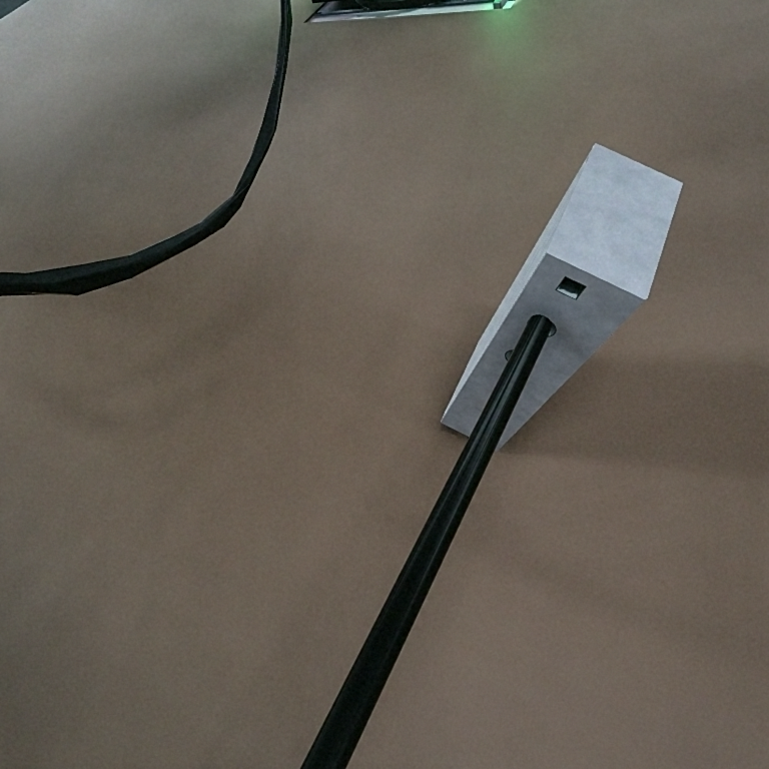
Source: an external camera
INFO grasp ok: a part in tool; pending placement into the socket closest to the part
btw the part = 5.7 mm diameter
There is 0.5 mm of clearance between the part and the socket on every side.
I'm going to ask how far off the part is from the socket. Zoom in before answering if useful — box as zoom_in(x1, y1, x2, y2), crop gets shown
zoom_in(450, 260, 630, 440)
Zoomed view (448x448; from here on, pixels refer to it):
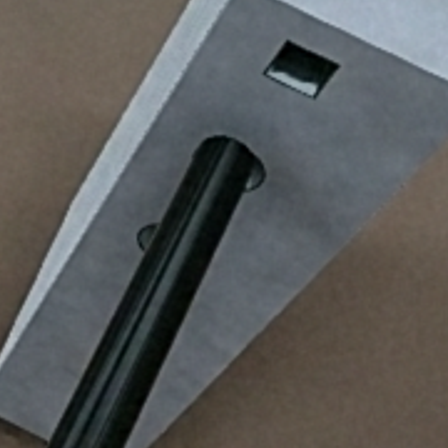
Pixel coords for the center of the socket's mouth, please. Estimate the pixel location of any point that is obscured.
(228, 167)
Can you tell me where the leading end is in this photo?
(225, 159)
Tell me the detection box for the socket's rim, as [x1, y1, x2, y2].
[195, 143, 262, 190]
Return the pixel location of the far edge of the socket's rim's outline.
(220, 186)
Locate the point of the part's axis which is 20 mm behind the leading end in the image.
(157, 298)
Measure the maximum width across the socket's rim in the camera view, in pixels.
69
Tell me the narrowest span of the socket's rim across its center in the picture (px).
43
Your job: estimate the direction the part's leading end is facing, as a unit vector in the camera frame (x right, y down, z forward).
[0.46, -0.68, 0.57]
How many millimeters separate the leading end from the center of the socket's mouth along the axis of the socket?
2 mm
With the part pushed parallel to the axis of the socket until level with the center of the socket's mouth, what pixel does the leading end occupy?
(231, 144)
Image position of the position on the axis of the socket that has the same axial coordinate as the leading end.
(222, 182)
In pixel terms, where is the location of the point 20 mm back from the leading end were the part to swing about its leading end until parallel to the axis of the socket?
(158, 319)
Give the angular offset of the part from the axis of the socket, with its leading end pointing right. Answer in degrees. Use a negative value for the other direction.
2
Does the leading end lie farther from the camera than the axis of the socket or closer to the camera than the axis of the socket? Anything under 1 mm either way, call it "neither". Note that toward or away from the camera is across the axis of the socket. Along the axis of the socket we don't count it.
closer
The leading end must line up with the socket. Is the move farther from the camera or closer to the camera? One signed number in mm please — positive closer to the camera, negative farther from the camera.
-3
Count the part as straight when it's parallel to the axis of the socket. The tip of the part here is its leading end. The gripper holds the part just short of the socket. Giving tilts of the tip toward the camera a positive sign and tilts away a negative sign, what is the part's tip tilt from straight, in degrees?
-8°
